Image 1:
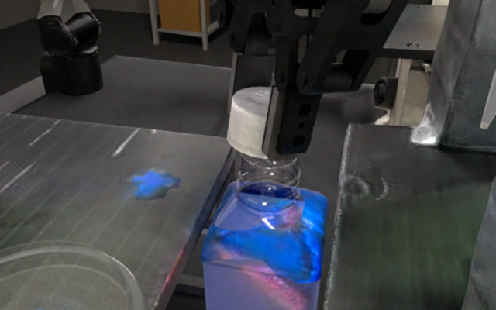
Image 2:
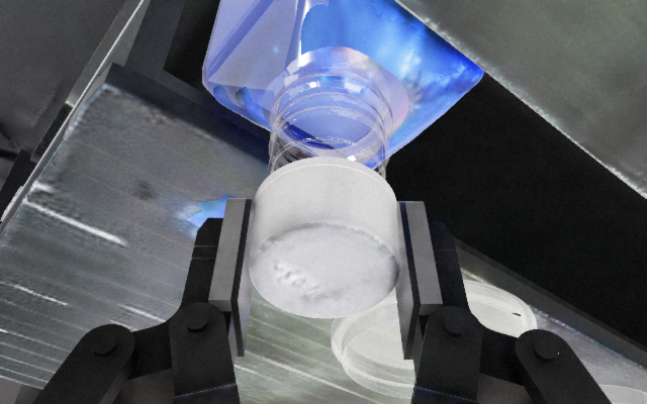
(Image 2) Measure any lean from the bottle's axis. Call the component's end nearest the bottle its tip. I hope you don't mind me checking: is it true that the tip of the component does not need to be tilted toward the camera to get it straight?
No
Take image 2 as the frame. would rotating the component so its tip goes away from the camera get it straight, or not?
no
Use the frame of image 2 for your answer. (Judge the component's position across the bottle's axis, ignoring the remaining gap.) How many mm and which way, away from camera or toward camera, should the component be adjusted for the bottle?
3.8 mm toward the camera.
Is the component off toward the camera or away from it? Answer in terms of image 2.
away
